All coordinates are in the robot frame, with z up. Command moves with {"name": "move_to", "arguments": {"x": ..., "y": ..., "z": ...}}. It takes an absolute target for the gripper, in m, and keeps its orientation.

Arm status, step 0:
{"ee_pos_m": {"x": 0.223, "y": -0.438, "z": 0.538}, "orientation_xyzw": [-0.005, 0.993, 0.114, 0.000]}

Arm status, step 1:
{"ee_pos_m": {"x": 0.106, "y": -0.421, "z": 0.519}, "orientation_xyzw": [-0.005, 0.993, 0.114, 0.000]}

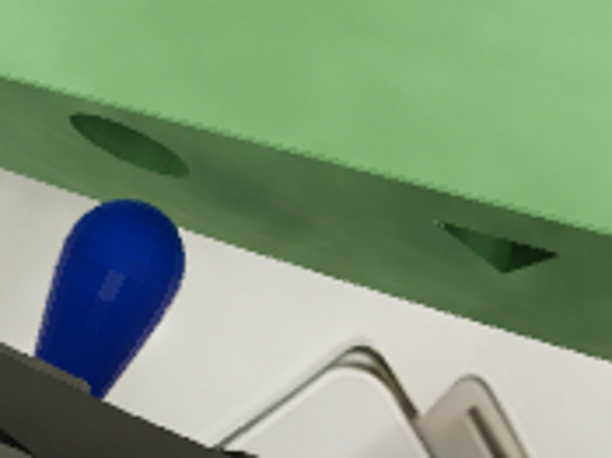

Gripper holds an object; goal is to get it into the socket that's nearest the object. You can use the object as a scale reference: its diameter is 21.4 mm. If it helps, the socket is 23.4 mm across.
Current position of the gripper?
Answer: {"x": 0.106, "y": -0.421, "z": 0.519}
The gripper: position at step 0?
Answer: {"x": 0.223, "y": -0.438, "z": 0.538}
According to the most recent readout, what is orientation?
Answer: [-0.005, 0.993, 0.114, 0.000]
